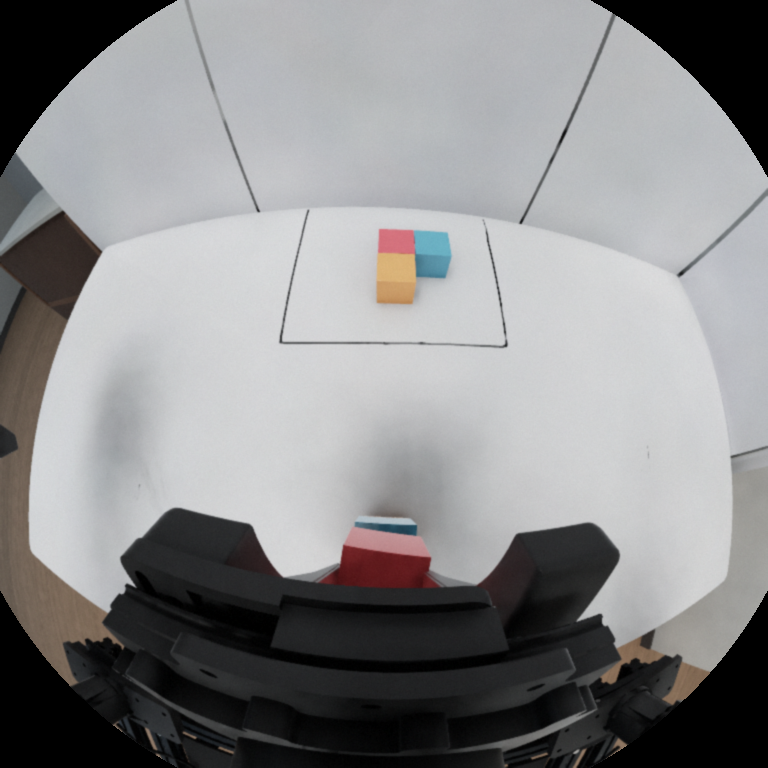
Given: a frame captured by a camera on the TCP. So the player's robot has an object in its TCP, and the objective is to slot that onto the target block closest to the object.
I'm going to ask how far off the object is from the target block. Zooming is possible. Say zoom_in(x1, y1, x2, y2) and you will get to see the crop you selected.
zoom_in(320, 480, 450, 610)
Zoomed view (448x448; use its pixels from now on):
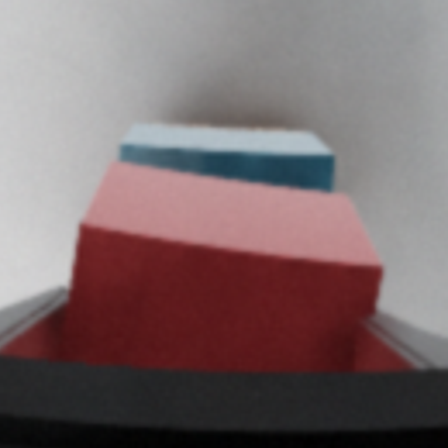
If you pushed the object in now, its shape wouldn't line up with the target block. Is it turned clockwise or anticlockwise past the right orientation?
It's turned clockwise past it.
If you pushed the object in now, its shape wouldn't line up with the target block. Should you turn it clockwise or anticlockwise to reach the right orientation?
Turn it anticlockwise.
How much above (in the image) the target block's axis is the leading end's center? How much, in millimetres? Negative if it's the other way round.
-2.0
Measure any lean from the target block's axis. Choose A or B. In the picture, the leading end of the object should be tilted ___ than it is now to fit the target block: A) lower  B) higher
A
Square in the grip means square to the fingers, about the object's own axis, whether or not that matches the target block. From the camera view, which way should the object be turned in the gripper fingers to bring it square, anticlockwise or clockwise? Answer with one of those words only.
anticlockwise
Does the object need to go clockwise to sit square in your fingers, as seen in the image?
No
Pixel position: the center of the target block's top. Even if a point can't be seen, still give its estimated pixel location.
(221, 253)
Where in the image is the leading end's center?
(210, 287)
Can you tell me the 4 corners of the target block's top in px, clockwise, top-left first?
(118, 142), (336, 153), (323, 354), (106, 343)
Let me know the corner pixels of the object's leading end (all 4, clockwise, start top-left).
(110, 159), (348, 194), (307, 401), (76, 368)
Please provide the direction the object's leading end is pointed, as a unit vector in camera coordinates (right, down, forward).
[0.00, 0.25, 0.97]
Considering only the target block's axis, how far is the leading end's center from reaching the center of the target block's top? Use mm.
Can't tell exactly from nearly end-on: about 14 to 36 mm. A look from the side would help.
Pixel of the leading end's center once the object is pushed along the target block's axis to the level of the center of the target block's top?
(209, 262)
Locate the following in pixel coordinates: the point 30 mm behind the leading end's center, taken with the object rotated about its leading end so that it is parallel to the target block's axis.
(211, 338)
